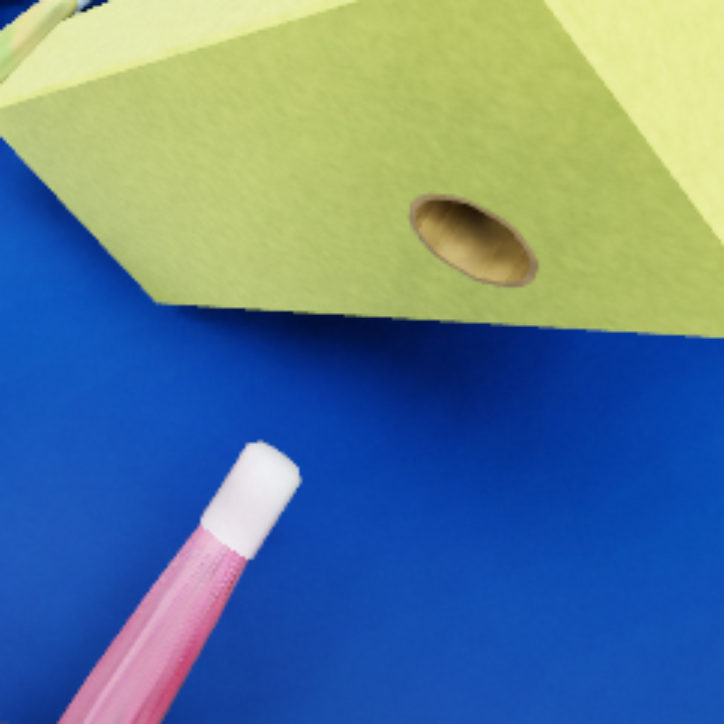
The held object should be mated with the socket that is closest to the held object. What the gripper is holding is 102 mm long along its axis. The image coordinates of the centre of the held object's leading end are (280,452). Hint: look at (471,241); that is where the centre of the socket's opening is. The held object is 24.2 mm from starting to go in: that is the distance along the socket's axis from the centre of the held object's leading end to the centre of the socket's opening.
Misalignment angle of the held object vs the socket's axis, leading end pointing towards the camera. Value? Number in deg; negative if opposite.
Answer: 20
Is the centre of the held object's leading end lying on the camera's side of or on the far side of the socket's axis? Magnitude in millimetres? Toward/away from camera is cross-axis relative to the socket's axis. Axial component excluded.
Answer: 4 mm to the far side
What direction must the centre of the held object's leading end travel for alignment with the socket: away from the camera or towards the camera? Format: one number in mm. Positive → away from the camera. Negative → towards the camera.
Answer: -4
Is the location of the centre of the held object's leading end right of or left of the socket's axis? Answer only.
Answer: left
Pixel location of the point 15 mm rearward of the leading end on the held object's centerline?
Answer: (180,611)
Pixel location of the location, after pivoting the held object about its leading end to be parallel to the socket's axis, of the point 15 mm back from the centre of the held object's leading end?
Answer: (176,610)
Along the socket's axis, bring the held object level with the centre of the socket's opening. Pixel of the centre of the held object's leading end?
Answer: (423,237)
